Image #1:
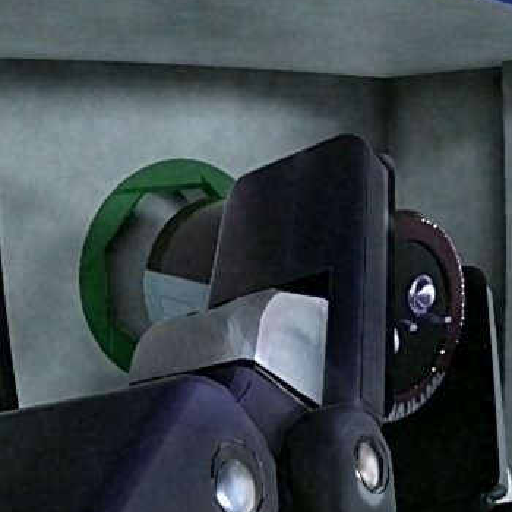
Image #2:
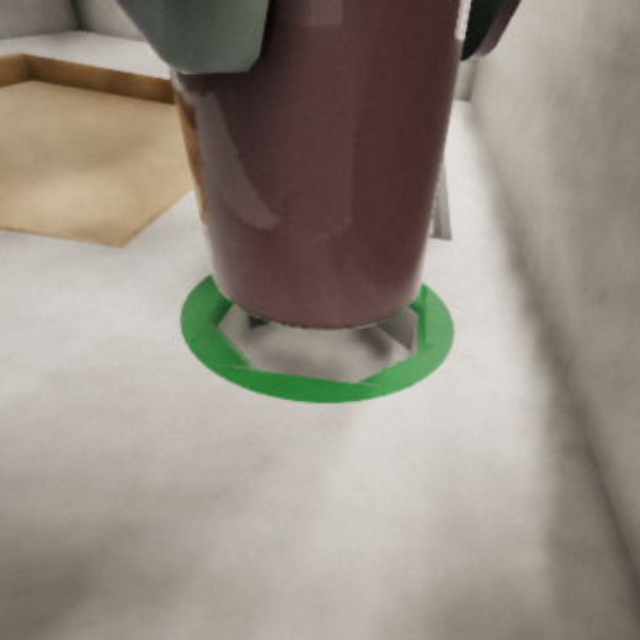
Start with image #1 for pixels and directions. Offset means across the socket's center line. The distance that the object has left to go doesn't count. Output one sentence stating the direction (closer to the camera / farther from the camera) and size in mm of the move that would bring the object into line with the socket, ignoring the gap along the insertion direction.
Move it 1.8 mm closer to the camera.
